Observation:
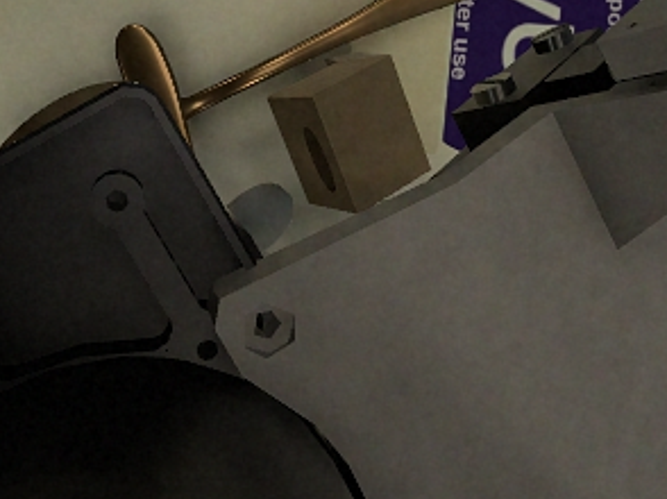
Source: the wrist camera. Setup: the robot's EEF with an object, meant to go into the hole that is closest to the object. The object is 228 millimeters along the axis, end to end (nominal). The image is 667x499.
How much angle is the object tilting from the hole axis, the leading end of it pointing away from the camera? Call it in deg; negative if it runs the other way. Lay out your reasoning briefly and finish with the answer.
If it were straight, the object would be seen about 66° from end-on
It's seen about 64° from end-on
Its back end leans 66 - 64 = 2° toward the camera, so its leading end points away from the camera
Answer: 2
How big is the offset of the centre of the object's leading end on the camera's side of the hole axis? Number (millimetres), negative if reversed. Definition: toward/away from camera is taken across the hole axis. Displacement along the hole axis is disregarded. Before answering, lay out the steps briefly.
Leading end at [287, 196], hole at [319, 159]
Gap along the axis ≈ 9.5 mm
Pushed straight in, it lands at [314, 180]
Its miss has a component of 14.9 px away from the camera
Scale that way ≈ 1.62 px/mm
Offset = 14.9 / 1.62 = 9.2 mm
Answer: -9.2
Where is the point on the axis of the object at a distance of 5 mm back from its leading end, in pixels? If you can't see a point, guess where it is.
[274, 205]
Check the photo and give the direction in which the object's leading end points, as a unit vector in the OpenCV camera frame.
[0.75, -0.49, 0.45]
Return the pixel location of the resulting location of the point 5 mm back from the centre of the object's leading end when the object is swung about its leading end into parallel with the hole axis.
[273, 204]
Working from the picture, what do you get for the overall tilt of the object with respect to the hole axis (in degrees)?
6°
